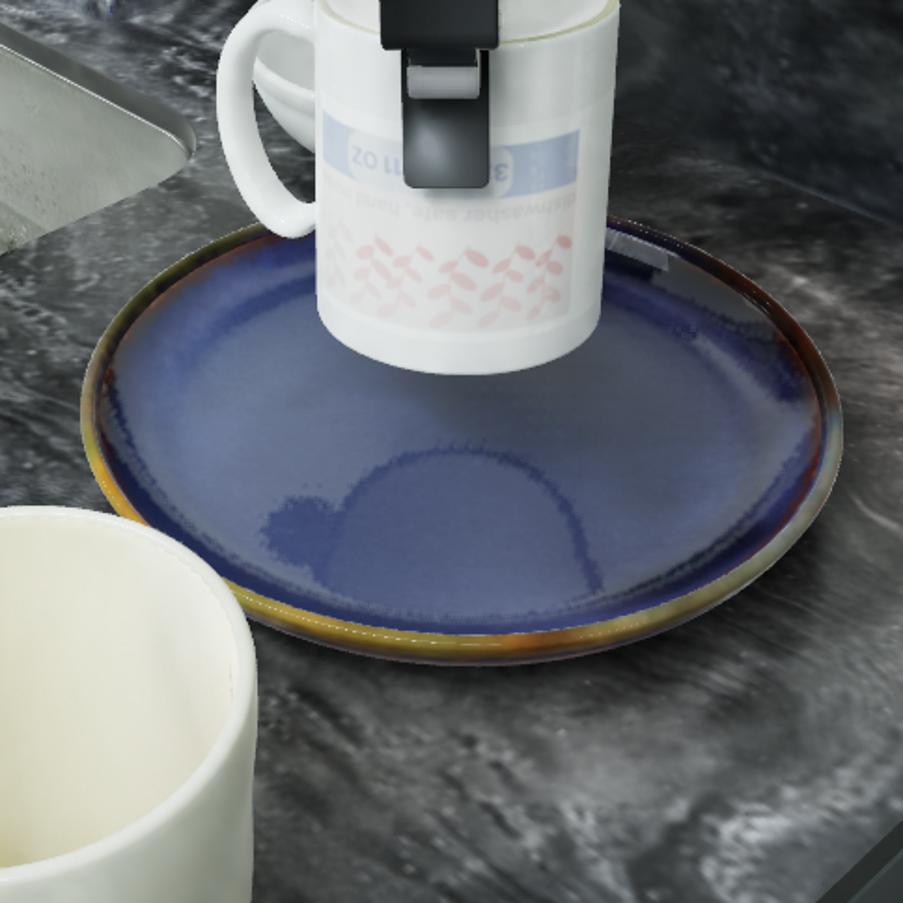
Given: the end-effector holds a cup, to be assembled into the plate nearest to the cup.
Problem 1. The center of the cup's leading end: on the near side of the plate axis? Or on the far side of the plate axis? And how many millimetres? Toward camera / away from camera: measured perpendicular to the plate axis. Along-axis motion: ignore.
far side, 1.3 mm
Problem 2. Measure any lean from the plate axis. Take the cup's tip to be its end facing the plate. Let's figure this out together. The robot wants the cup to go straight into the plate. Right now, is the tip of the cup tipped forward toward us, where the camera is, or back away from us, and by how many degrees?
Forward toward us, 5.6 degrees.
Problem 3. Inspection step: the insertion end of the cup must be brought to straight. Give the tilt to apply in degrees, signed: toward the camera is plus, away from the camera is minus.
-5.6°
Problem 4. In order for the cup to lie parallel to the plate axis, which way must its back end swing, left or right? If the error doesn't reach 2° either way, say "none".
none
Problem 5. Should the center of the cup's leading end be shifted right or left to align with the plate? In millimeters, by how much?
left, 1.5 mm
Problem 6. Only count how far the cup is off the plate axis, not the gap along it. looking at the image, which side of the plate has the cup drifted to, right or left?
right
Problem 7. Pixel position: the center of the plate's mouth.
(450, 378)
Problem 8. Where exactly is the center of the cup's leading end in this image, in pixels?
(456, 306)
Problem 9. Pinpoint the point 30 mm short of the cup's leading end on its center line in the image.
(459, 213)
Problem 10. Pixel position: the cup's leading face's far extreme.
(457, 245)
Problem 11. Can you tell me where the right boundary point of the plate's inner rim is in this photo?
(826, 387)
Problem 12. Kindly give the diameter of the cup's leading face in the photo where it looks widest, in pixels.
282 px
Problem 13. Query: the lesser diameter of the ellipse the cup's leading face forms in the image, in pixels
132 px
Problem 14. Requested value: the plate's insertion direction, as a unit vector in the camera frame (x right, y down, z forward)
[0.07, 0.85, 0.52]
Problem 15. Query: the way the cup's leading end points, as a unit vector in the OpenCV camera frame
[0.04, 0.90, 0.43]
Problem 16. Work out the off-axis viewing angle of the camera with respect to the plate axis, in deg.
54.0°
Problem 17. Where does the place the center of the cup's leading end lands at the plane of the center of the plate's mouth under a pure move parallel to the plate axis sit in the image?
(455, 375)
